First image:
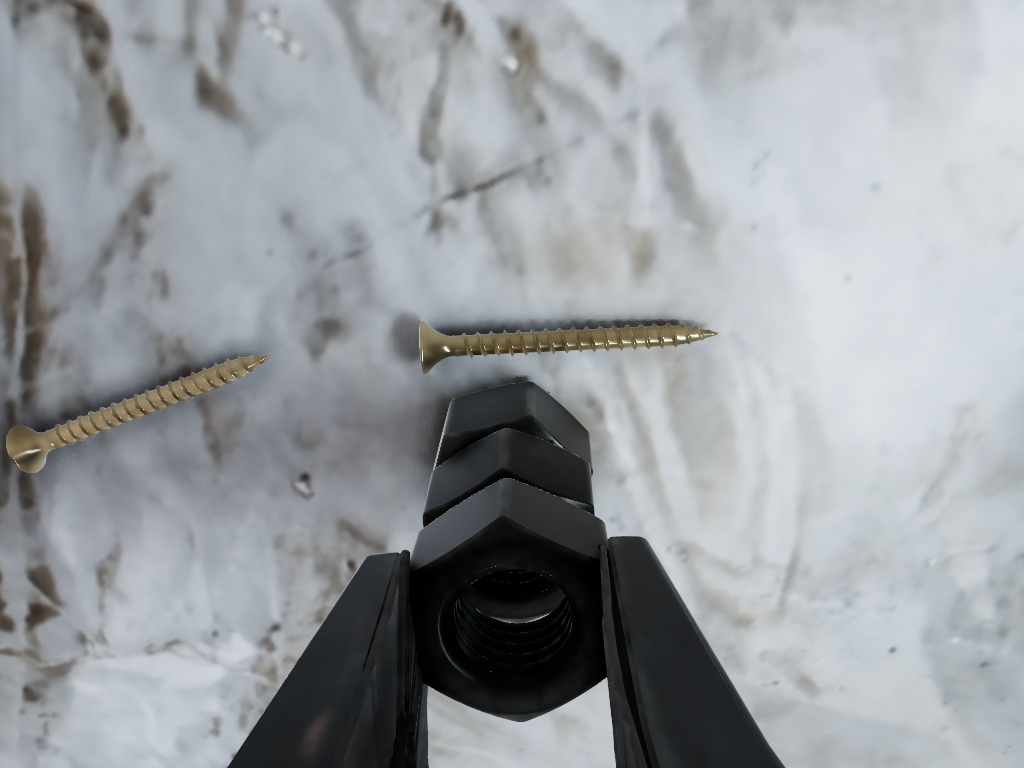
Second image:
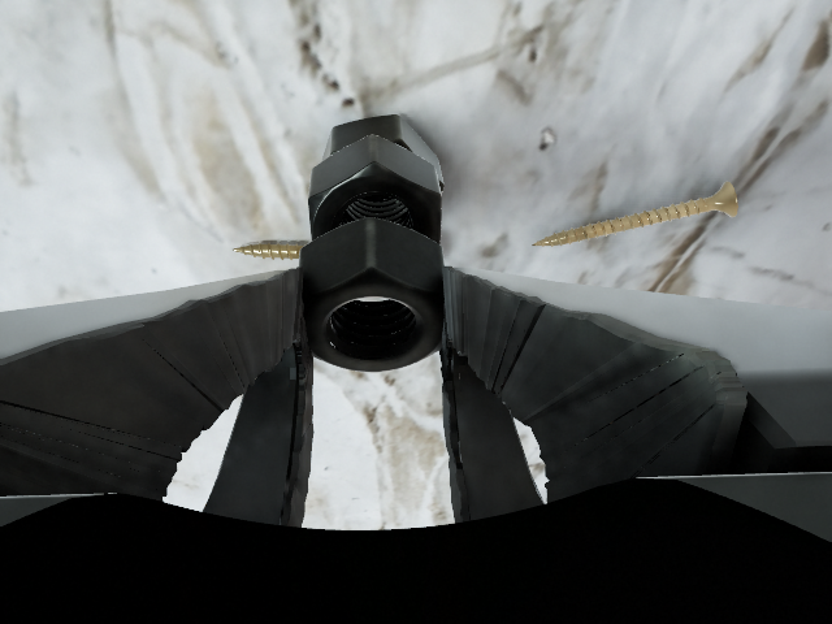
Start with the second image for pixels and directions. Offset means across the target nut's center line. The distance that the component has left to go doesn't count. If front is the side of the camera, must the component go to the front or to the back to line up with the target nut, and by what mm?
To the front, 2.6 mm.

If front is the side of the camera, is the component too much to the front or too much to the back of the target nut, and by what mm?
Too much to the back, 2.6 mm.

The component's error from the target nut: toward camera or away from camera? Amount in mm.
Away from camera, 2.6 mm.

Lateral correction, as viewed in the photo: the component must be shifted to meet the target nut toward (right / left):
Right

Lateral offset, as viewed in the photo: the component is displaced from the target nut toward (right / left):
Left

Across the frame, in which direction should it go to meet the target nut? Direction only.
right

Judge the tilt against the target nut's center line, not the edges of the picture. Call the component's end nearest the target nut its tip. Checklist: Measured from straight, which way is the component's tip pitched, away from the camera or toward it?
The tip is pitched 10° toward the camera.

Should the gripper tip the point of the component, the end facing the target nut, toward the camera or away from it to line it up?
Away from it

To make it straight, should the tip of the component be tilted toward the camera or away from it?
The tip should be tilted 10° away from the camera.
